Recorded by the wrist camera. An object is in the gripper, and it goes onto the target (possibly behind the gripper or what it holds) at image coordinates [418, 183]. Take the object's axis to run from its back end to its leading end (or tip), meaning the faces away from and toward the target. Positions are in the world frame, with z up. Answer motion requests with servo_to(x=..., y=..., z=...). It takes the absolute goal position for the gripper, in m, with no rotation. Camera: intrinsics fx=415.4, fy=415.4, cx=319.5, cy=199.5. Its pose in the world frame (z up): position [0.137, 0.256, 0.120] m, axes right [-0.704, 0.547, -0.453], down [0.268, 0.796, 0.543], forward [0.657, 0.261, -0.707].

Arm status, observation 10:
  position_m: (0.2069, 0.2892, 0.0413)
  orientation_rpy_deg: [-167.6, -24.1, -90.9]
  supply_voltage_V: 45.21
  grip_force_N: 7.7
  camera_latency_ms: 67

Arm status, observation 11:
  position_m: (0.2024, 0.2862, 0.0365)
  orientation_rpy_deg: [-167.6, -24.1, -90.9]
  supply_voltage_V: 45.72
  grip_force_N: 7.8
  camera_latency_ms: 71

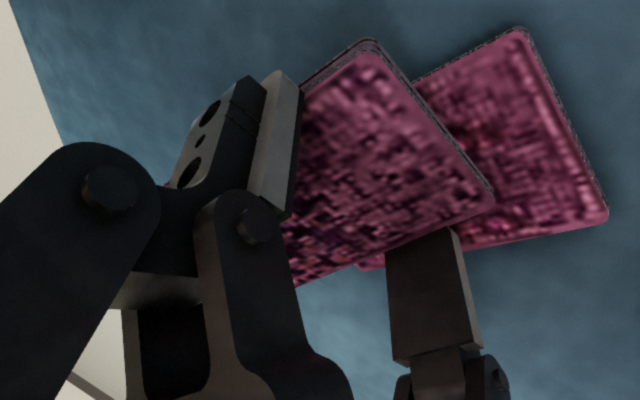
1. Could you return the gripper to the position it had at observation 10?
servo_to(x=0.2069, y=0.2892, z=0.0413)

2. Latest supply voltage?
45.72 V

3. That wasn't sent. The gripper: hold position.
servo_to(x=0.2024, y=0.2862, z=0.0365)
